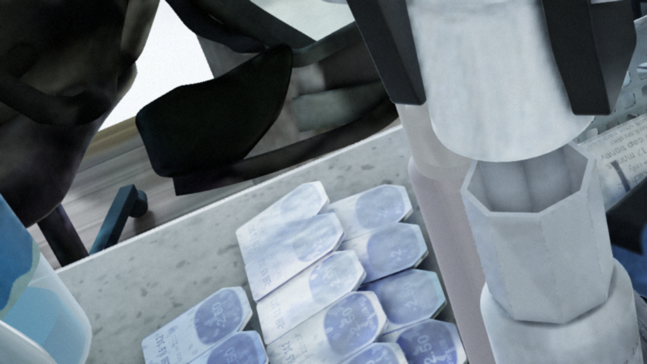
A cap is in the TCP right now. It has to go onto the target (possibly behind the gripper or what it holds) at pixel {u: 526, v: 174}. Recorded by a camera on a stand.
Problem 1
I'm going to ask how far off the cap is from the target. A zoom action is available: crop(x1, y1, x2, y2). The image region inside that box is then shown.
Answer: crop(287, 0, 647, 360)
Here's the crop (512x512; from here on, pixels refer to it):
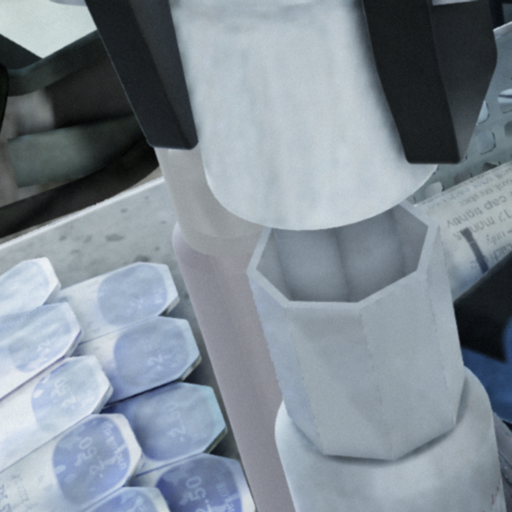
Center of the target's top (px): (340, 248)
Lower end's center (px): (323, 163)
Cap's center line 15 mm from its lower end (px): (308, 77)
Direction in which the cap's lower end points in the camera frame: [0.27, 0.76, 0.59]
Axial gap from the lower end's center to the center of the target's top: 12.2 mm
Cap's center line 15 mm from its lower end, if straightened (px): (304, 78)
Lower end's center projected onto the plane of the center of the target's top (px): (338, 227)
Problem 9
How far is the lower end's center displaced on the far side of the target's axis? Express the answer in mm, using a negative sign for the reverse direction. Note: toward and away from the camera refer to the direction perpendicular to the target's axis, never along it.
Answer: +5.0
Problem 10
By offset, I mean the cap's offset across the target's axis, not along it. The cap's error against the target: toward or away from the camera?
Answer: Away
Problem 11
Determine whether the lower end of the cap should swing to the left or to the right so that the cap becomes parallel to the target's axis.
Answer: Right
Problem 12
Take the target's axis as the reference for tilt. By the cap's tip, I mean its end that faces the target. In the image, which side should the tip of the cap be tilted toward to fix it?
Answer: Right
